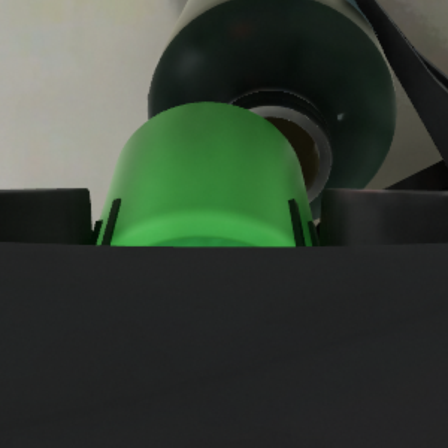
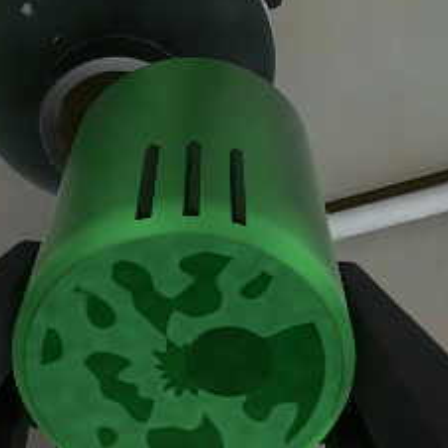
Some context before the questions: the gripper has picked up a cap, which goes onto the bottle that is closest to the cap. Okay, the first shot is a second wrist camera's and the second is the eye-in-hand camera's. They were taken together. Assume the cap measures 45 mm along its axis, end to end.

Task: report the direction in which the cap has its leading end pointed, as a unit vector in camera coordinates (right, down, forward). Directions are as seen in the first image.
[0.05, -0.34, 0.94]
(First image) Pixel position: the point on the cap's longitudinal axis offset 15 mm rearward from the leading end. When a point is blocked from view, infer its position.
(206,230)
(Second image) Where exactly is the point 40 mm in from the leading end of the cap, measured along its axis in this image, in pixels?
(184,339)
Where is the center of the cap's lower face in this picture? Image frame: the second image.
(192,168)
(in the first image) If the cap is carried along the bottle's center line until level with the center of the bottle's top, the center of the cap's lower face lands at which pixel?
(213,162)
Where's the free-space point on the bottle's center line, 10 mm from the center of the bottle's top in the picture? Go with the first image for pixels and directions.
(269,187)
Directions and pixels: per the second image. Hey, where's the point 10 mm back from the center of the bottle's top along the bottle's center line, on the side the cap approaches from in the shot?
(115,159)
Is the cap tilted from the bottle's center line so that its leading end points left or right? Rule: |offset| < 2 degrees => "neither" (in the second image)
Right
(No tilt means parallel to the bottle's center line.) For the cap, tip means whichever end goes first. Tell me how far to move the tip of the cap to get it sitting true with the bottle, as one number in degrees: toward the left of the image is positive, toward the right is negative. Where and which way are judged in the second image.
5°
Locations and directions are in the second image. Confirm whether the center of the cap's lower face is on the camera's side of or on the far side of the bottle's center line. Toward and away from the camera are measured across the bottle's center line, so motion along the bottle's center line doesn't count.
Far side
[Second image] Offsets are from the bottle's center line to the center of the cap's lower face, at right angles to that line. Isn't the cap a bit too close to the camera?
No
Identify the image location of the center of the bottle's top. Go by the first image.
(270,165)
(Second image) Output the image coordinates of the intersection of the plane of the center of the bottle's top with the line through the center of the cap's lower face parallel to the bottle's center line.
(188,132)
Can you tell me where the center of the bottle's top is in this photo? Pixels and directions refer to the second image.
(117,131)
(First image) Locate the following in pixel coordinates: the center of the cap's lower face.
(207,190)
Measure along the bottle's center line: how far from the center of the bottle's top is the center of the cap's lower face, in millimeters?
12.3 mm
